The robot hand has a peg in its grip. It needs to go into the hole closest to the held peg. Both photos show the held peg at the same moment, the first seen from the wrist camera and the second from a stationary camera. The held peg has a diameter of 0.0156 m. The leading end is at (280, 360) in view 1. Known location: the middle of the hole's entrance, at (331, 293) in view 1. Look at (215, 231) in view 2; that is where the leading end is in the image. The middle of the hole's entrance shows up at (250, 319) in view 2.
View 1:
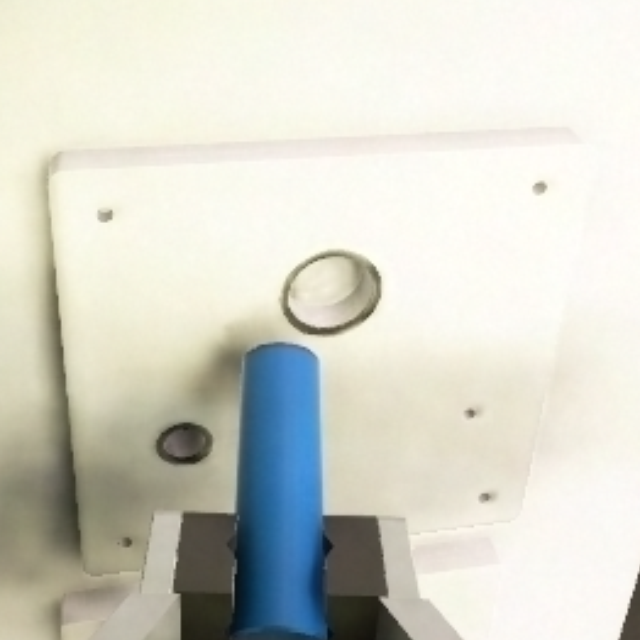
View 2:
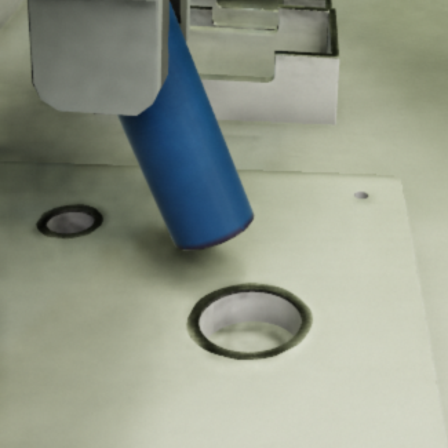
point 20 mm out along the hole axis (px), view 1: (355, 357)
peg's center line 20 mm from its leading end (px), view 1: (279, 459)
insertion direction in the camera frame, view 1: [-0.17, -0.40, 0.90]
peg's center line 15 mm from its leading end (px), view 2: (185, 159)
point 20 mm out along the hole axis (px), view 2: (250, 228)
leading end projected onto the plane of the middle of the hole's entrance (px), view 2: (216, 278)
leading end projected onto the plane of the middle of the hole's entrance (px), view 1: (272, 326)

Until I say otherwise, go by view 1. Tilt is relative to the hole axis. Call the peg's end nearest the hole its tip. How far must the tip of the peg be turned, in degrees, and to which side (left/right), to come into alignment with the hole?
15 degrees, left

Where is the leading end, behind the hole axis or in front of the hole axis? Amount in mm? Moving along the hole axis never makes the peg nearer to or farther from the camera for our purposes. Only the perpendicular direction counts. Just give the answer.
3.3 mm behind

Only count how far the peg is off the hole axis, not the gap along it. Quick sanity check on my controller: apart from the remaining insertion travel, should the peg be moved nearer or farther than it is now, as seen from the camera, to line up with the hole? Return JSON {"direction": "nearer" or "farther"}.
{"direction": "nearer"}

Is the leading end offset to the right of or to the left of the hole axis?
left

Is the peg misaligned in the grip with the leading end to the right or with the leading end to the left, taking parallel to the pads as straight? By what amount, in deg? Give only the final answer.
0 degrees

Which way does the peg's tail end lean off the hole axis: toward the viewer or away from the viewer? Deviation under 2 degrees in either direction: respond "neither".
away

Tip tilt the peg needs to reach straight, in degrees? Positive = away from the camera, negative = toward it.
+17°
